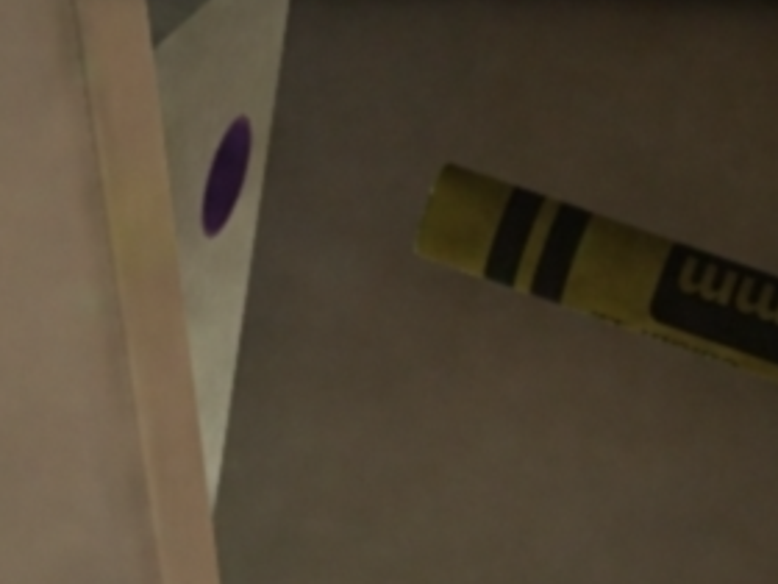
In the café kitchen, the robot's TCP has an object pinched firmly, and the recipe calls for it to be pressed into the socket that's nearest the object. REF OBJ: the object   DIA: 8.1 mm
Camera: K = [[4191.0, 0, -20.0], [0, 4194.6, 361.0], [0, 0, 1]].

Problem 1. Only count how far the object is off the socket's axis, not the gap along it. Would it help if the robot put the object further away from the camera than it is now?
No
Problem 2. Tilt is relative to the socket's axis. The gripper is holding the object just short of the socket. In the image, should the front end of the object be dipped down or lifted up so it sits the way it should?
down
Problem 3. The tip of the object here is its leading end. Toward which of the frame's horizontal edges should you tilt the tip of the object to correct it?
Toward the bottom edge
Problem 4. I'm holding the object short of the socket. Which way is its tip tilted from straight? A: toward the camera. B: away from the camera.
A
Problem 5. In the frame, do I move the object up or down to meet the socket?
down
